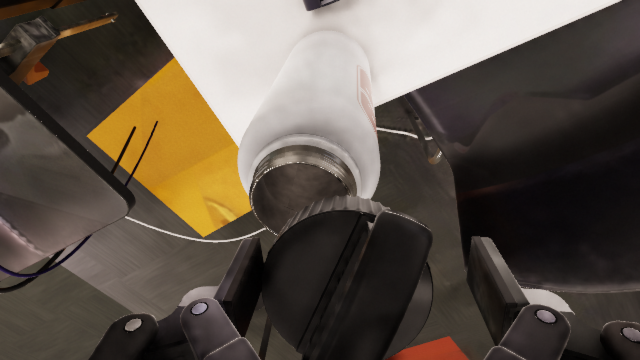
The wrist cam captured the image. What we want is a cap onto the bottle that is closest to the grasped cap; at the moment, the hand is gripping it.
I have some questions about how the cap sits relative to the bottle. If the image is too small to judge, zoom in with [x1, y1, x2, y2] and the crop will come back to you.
[200, 60, 500, 360]
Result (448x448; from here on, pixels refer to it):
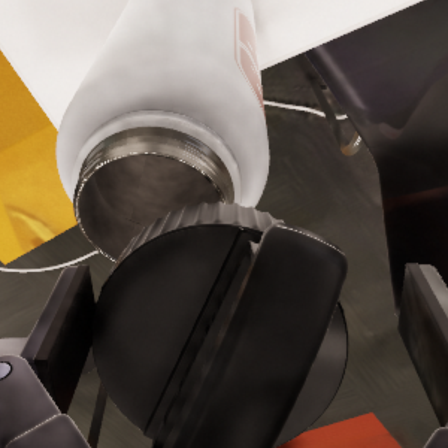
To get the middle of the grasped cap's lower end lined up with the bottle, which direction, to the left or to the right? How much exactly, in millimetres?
left, 25.8 mm
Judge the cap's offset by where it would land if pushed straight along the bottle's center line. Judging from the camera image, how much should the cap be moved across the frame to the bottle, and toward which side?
25.8 mm toward the left
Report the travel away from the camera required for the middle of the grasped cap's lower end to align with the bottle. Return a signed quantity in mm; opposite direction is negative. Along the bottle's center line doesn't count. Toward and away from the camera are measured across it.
-1.5
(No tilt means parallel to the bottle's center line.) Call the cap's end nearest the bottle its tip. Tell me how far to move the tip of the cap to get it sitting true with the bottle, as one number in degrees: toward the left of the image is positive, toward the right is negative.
3°
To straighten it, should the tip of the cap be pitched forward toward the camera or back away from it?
The tip should be pitched forward toward the camera.
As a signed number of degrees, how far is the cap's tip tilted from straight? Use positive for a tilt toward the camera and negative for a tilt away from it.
-21°
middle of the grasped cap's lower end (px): (218, 307)
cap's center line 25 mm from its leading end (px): (216, 350)
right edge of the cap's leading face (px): (330, 323)
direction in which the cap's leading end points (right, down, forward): [0.10, -0.21, 0.97]
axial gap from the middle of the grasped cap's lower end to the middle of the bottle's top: 38.1 mm
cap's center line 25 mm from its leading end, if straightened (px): (216, 378)
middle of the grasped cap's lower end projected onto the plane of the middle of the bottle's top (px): (220, 228)
